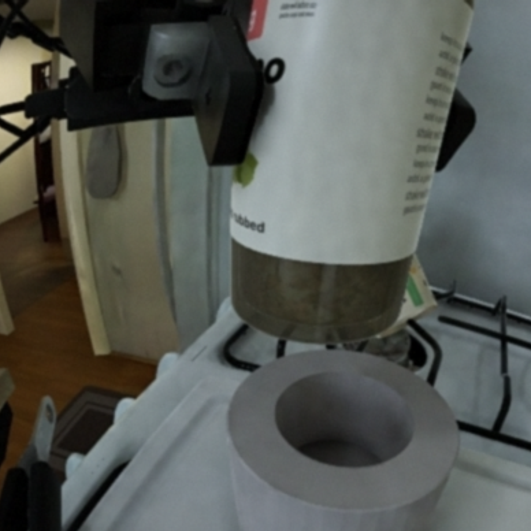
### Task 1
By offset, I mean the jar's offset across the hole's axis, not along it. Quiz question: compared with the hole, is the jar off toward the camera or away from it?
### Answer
Toward it
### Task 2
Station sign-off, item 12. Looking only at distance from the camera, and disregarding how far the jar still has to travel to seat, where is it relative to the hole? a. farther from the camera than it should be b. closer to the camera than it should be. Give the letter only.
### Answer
b
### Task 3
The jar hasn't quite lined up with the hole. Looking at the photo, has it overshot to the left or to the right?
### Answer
It has overshot to the left.
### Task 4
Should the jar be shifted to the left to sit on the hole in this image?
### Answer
No
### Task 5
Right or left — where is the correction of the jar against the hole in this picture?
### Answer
Right
